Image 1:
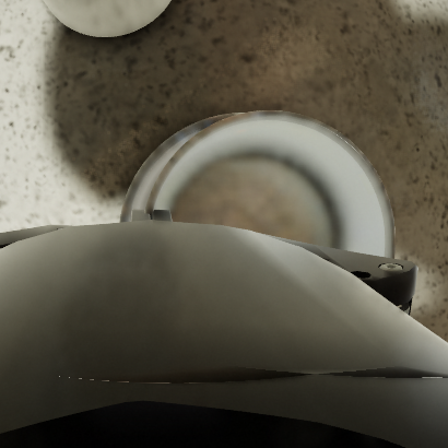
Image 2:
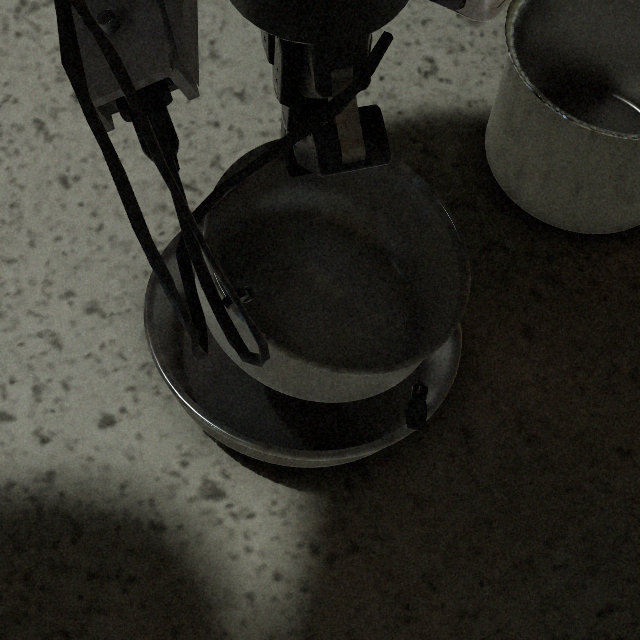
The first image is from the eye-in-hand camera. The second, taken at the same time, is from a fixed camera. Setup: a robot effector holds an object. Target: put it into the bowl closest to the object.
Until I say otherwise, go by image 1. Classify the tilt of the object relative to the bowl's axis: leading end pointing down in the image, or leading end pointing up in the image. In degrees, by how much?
7.5° down
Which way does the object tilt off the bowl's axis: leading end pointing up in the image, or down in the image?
Down
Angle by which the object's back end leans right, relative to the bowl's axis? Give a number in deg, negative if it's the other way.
5.6
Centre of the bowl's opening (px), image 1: [248, 238]
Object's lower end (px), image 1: [251, 241]
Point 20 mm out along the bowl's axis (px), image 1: [255, 244]
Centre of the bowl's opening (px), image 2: [304, 320]
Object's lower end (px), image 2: [308, 303]
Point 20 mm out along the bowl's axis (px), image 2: [311, 293]
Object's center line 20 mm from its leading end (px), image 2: [322, 279]
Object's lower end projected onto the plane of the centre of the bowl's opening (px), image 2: [304, 319]
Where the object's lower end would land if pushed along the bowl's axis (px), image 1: [247, 238]
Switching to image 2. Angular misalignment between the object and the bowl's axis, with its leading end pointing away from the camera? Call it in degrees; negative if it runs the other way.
1.6
